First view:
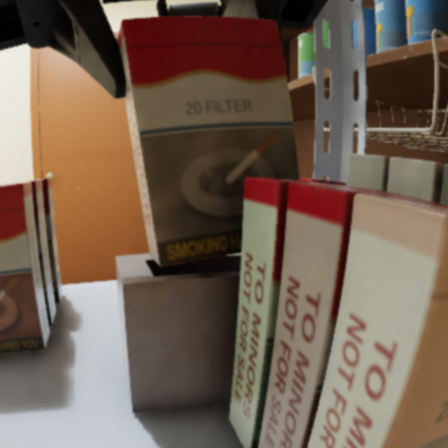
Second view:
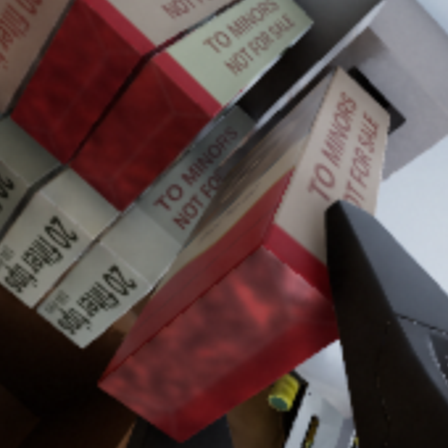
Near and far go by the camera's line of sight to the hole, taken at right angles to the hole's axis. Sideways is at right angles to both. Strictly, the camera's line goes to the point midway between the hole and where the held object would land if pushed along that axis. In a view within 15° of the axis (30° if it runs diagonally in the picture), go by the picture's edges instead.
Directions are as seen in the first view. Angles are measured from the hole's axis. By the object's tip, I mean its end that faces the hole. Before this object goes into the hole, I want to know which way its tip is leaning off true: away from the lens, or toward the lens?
Toward the lens
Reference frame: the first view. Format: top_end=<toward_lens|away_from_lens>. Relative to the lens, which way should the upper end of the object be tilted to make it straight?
top_end=toward_lens
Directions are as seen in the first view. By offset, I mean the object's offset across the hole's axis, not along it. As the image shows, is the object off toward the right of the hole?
Yes
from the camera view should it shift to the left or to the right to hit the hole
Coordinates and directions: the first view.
to the left
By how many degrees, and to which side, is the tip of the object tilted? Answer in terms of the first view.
8° to the right
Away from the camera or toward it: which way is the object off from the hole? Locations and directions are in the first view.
toward
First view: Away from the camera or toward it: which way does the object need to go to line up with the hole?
away
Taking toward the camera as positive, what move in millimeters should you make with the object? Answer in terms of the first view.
-3 mm
